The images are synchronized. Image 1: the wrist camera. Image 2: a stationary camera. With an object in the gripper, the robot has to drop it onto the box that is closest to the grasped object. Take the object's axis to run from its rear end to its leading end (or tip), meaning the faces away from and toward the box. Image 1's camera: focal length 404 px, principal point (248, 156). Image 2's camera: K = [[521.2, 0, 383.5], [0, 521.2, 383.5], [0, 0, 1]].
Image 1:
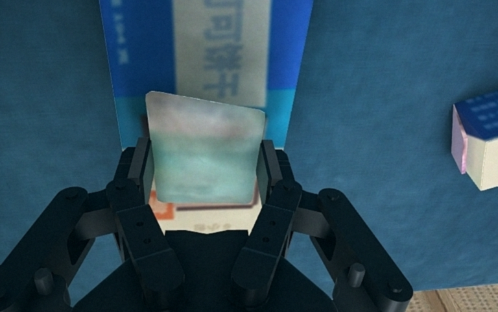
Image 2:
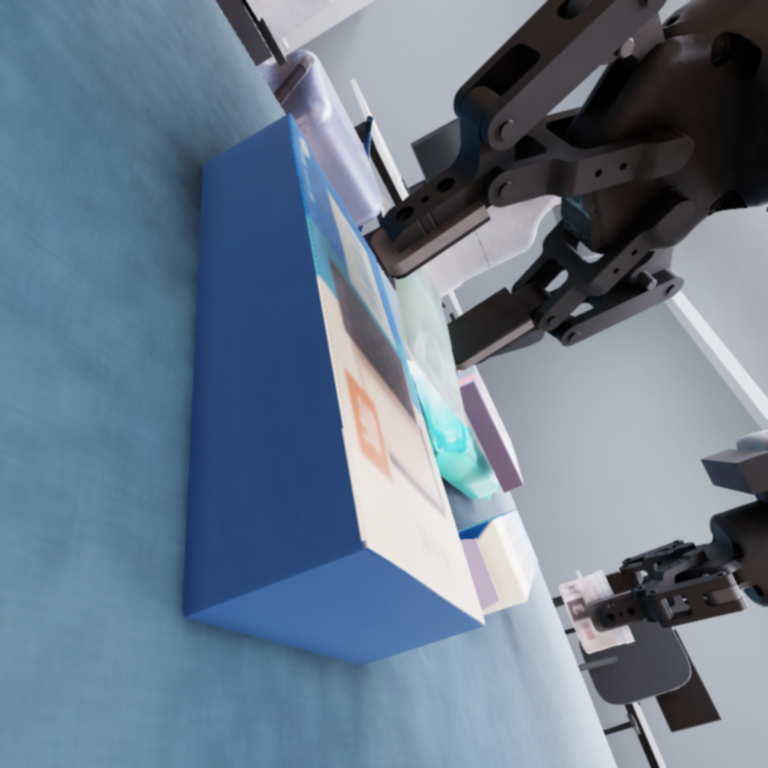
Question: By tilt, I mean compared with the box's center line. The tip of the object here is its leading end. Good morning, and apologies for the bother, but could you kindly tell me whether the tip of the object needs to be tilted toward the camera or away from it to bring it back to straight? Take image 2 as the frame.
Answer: Toward
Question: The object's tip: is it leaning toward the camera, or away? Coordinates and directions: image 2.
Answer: away
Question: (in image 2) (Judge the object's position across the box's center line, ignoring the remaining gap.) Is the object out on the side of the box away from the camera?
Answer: No
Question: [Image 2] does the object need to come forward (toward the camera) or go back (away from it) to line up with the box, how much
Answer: back, 1.0 mm
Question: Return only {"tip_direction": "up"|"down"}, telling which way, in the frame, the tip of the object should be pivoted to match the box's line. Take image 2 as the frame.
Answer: {"tip_direction": "down"}
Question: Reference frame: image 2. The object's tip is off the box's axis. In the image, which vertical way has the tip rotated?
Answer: Up
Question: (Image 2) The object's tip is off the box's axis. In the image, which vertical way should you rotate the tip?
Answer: Down
